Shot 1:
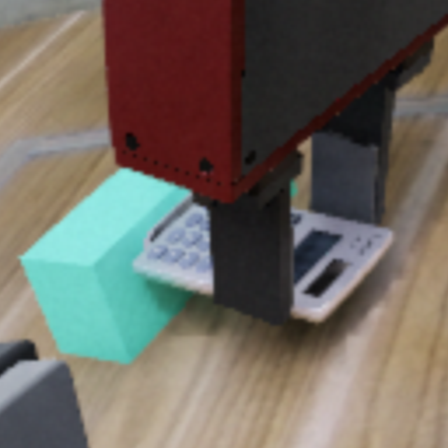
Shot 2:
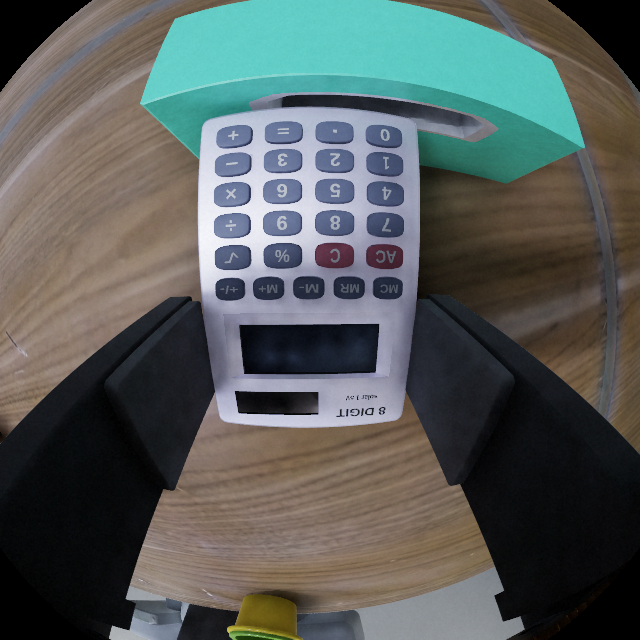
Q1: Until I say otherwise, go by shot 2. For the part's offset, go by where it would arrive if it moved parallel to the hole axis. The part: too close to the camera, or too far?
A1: Too close
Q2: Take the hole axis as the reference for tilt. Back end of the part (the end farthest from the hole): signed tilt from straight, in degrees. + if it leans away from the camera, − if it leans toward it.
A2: 8°
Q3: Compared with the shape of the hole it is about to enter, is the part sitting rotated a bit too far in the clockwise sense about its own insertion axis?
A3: Yes
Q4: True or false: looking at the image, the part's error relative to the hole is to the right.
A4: False
